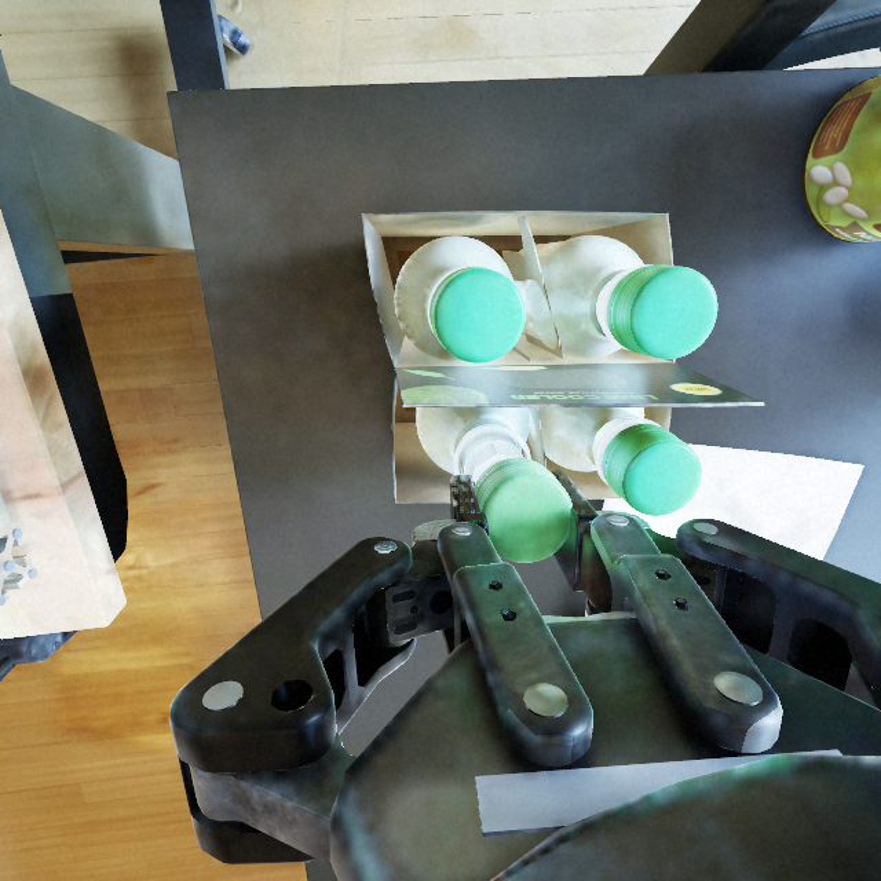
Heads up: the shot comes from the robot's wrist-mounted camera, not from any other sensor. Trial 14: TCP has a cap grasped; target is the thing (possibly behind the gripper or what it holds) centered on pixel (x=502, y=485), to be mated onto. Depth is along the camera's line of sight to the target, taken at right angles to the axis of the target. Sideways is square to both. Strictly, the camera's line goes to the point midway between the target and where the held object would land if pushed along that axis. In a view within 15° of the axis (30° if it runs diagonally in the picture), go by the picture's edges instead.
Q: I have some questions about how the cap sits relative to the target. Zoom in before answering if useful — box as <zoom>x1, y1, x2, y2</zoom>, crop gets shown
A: <zoom>470, 410, 620, 560</zoom>
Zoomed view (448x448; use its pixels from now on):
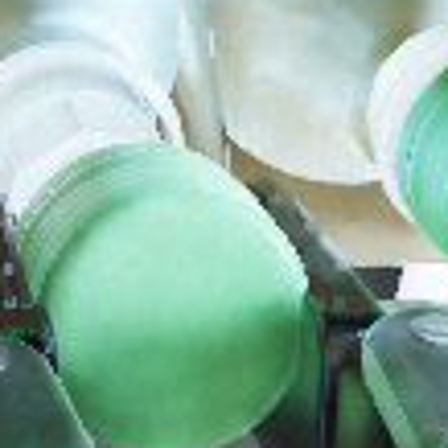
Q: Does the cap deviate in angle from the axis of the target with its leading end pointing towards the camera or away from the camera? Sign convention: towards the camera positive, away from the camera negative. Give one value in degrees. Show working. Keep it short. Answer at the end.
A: Leading end at (136, 268)
10 mm back along its center line: (157, 300)
If it were straight, that would be at (158, 313)
The difference has a component of 11.0 px towards the camera
At about 9.65 px/mm, that's 11.0 / 9.65 = 1.1 mm
Its back end leans asin(1.1 / 10) = 6° that way, so its leading end points away from the camera
=> -6
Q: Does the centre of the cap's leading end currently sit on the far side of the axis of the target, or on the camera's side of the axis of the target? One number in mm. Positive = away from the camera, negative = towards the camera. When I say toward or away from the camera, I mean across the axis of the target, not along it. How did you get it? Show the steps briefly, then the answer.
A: Leading end at (136, 268), target at (97, 224)
Gap along the axis ≈ 6.2 mm
Pushed straight on, it lands at (124, 243)
Its miss has a component of 28.6 px away from the camera
Scale that way ≈ 8.93 px/mm
Offset = 28.6 / 8.93 = 3.2 mm
=> 3.2
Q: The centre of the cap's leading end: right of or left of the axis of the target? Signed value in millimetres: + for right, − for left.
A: 1.6
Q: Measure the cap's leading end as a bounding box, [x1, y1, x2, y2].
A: [6, 140, 265, 392]
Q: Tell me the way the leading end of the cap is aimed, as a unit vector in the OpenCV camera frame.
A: [-0.06, -0.19, 0.98]
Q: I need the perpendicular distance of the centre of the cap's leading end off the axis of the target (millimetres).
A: 3.6 mm
